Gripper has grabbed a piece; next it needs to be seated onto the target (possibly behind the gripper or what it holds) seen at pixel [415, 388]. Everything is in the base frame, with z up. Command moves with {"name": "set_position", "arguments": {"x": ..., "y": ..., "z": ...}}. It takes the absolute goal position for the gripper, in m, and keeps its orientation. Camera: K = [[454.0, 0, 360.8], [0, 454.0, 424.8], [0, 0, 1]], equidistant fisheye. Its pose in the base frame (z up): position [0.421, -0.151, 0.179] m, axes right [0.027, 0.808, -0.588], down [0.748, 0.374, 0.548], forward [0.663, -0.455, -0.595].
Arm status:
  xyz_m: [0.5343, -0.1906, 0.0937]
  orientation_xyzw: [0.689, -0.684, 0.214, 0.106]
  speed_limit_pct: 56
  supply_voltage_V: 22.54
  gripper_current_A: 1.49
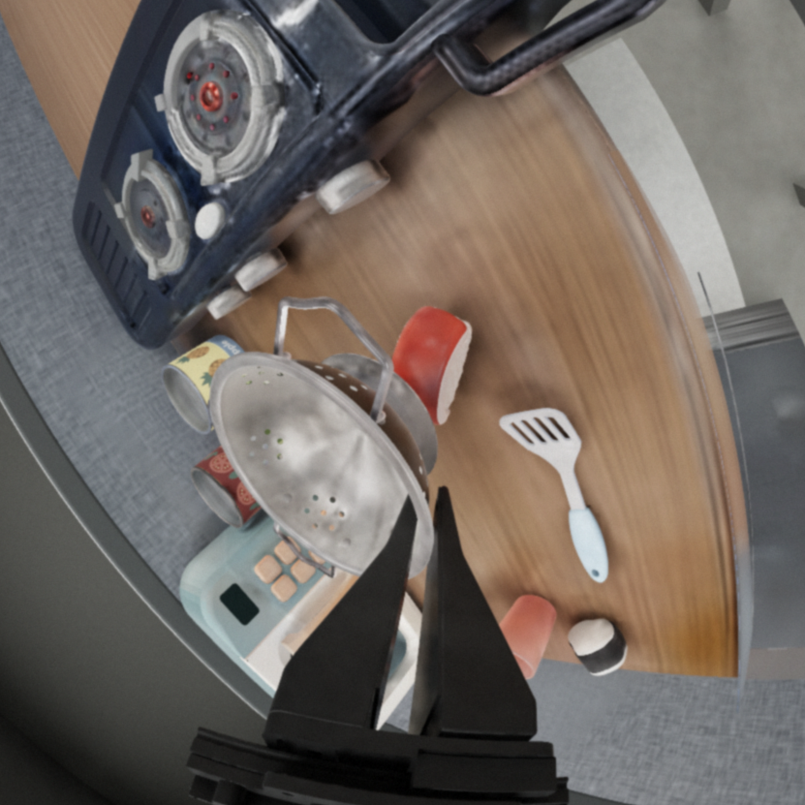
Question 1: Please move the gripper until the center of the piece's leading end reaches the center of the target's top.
{"name": "set_position", "arguments": {"x": 0.5395, "y": -0.1911, "z": 0.0586}}
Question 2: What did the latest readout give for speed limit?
56%
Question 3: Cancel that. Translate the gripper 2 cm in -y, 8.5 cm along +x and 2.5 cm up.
{"name": "set_position", "arguments": {"x": 0.6193, "y": -0.2106, "z": 0.1187}}
